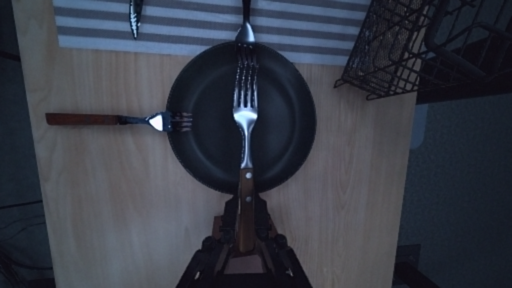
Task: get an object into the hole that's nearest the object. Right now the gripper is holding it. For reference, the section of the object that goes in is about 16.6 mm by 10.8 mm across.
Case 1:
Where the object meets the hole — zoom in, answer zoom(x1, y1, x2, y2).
zoom(200, 180, 300, 280)
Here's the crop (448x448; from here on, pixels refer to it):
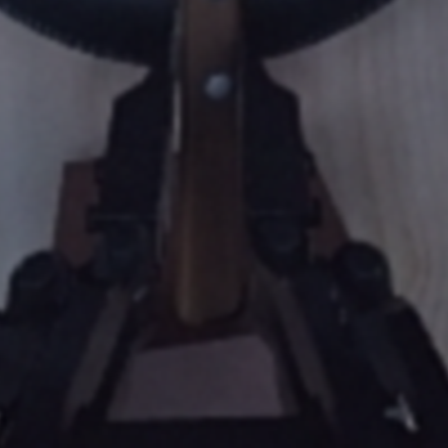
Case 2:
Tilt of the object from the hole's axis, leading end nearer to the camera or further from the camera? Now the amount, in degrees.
0.5° further
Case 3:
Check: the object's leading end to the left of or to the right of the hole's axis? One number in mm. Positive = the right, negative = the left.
-1.6
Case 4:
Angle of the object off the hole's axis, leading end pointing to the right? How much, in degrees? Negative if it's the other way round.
0.0
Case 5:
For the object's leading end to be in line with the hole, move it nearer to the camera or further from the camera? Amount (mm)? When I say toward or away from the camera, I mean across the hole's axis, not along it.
2.9 mm further
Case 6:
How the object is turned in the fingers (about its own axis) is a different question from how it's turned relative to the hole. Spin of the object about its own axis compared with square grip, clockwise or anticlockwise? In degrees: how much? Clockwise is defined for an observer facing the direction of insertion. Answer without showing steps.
13.8° anticlockwise
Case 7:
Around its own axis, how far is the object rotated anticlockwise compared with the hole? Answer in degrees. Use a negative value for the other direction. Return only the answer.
5.6
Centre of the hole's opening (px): (212, 300)
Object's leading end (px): (207, 305)
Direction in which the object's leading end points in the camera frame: [-0.01, 0.99, 0.12]
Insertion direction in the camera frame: [-0.01, 0.99, 0.11]
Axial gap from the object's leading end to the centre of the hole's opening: 1.2 mm
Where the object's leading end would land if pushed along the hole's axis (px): (207, 309)
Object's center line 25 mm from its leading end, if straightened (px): (207, 217)
